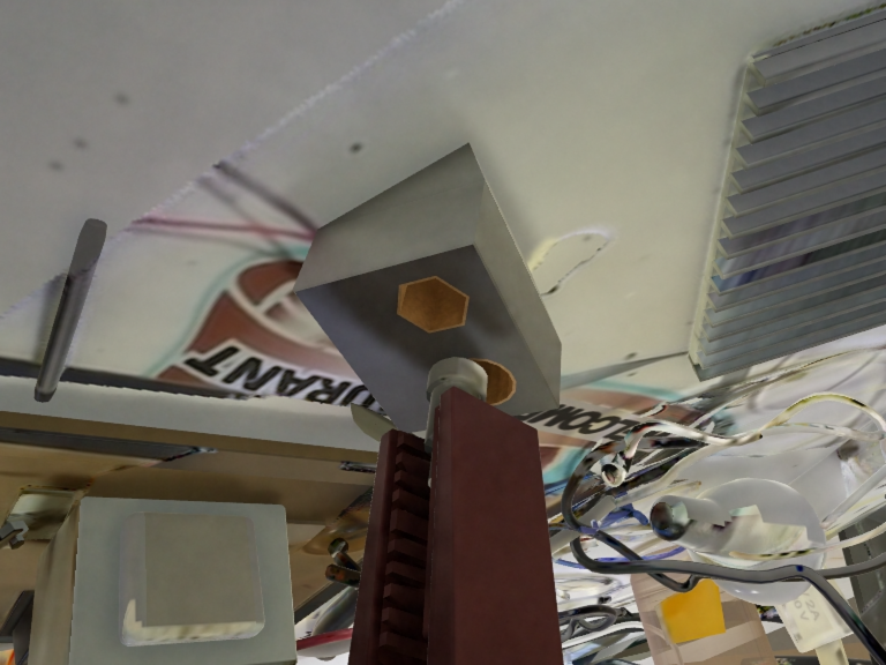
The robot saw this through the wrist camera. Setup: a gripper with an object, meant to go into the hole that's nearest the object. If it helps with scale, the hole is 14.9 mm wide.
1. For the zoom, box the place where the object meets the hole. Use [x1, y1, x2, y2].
[350, 260, 560, 470]
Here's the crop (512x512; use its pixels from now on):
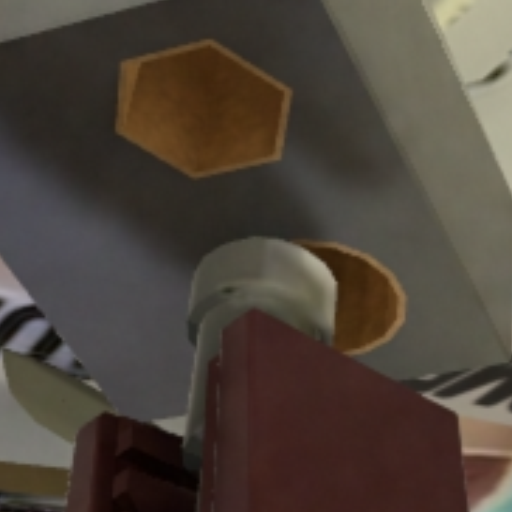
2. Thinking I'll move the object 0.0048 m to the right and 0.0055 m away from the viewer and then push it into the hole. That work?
Not yet. Tilt the object's back end 2.1 degrees to the left, pivoting on its leading end. Then make that move, and push it straight in.
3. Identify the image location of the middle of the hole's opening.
(316, 301)
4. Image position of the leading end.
(265, 278)
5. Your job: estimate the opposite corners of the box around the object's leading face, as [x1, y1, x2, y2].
[194, 229, 336, 324]
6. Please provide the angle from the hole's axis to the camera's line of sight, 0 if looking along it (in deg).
50.0 degrees
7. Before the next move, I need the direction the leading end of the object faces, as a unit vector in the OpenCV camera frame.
[0.10, -0.71, 0.70]
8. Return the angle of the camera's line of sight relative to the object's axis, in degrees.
48.7 degrees
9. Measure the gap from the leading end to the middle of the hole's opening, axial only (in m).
0.0029 m
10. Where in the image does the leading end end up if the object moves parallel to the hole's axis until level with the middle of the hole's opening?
(269, 254)
